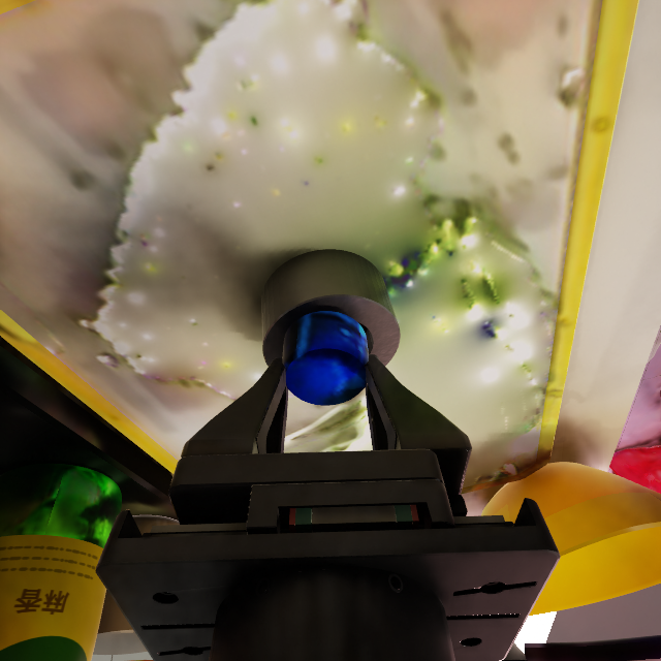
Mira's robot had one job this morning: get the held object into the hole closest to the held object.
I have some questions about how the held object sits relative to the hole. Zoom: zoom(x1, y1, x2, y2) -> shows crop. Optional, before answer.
zoom(260, 240, 430, 410)
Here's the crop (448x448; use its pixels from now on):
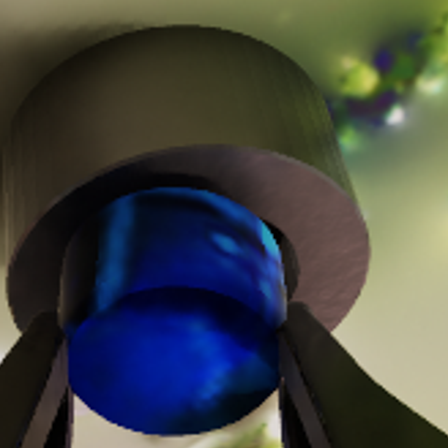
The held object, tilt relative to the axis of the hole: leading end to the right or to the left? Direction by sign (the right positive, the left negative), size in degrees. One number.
5.4
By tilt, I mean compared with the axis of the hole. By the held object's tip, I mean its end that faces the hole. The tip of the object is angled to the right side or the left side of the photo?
It is angled to the right side.
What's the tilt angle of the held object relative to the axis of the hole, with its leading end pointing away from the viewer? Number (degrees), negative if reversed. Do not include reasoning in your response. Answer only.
6.5
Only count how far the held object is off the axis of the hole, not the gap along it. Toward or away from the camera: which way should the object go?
Away from the camera
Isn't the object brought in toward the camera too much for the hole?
Yes
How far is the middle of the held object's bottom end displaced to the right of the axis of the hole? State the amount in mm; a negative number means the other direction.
-3
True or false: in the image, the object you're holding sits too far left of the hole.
True
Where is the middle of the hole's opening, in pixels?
x=191, y=285
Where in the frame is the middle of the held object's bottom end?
x=172, y=274
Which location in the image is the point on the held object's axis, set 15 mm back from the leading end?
x=173, y=336
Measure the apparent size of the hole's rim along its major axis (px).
219
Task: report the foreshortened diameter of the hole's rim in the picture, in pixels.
145
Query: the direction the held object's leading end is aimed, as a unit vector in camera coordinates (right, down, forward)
[-0.02, -0.64, 0.77]
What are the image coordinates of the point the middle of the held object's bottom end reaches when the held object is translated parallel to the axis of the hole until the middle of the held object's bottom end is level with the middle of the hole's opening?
x=168, y=250
